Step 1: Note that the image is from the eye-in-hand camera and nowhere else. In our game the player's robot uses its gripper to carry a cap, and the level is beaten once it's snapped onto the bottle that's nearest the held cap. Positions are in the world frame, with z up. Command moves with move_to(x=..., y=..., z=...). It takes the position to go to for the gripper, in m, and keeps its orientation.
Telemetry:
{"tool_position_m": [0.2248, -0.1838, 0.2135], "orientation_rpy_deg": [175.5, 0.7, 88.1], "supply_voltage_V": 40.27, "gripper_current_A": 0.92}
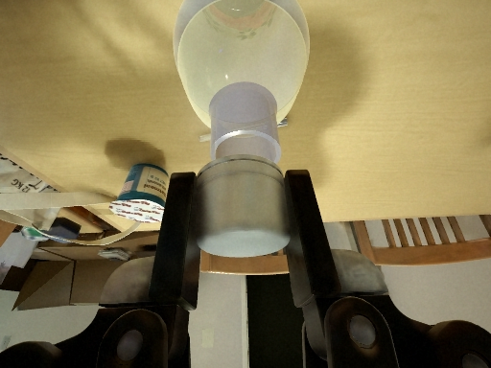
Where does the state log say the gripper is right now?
[0.2248, -0.1838, 0.2135]
